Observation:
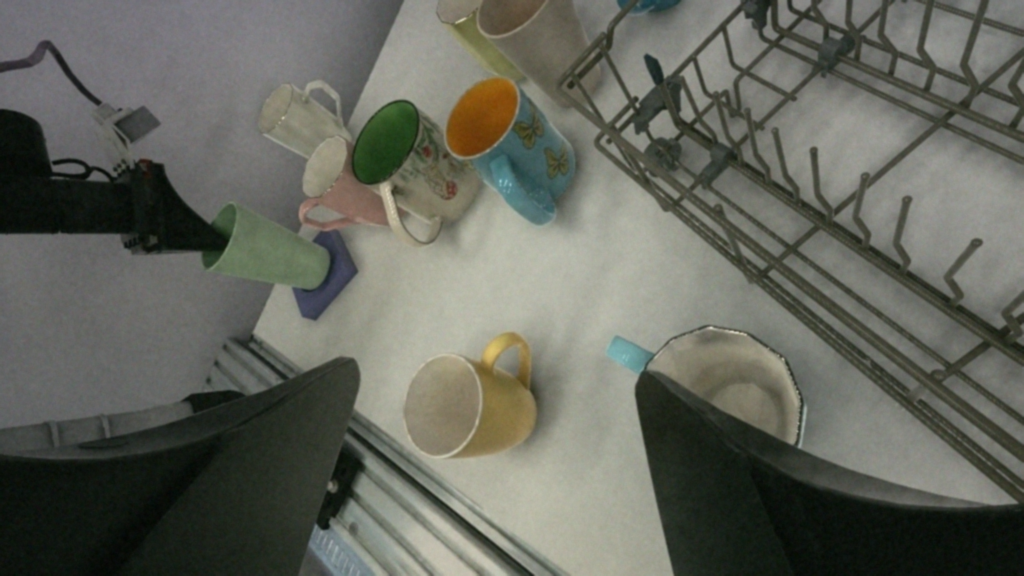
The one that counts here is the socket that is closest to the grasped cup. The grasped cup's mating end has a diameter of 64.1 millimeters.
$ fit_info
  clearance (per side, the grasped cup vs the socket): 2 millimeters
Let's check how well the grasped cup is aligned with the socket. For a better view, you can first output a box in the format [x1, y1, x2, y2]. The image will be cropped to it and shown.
[180, 180, 370, 370]
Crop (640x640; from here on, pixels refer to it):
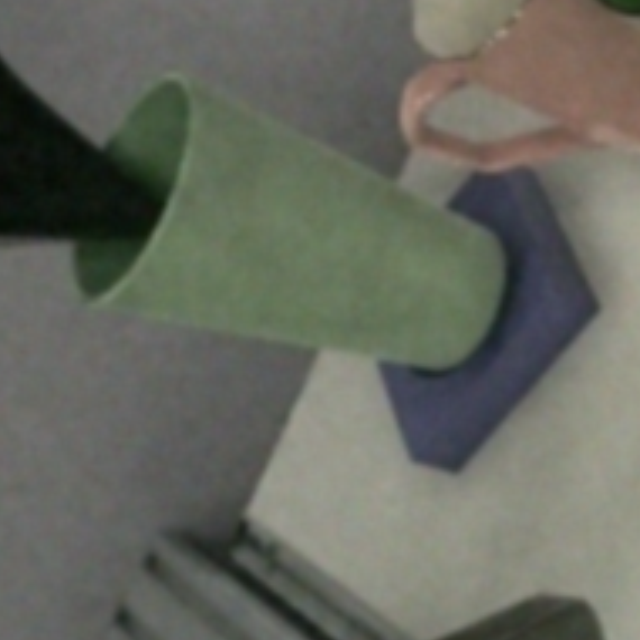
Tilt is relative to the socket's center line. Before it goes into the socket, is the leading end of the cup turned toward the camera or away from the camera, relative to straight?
toward
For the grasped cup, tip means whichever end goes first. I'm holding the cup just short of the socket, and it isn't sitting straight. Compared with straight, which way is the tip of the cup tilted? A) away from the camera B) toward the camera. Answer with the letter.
B
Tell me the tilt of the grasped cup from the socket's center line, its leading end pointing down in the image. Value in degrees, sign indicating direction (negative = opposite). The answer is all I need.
-1
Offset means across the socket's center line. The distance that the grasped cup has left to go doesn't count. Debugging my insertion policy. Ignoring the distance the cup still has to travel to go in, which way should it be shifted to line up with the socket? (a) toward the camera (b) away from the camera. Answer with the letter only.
b
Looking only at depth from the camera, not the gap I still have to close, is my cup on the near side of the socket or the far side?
It's on the near side.
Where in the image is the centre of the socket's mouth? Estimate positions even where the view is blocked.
(451, 301)
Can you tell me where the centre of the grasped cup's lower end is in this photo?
(464, 300)
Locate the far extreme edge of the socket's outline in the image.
(410, 286)
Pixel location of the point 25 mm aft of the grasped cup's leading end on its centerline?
(407, 280)
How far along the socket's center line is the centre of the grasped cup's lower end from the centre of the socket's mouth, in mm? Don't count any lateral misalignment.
3.1 mm
